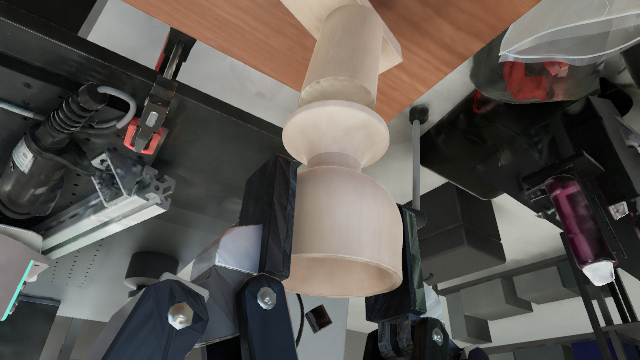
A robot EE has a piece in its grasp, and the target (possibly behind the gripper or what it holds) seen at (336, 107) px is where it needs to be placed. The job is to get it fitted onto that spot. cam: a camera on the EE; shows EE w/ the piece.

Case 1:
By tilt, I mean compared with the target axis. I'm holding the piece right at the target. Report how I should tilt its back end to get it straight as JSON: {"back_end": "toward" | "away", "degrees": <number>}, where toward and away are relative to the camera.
{"back_end": "toward", "degrees": 3}

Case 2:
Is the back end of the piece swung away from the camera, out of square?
Yes

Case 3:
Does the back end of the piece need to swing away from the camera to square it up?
No

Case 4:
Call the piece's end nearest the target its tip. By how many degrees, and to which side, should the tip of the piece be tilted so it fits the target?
2° to the left

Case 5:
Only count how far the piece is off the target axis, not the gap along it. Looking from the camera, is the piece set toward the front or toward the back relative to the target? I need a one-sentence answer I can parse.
It is set toward the back.

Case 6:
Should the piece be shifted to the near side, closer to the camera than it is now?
Yes

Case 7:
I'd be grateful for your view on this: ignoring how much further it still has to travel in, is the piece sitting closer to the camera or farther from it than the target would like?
farther
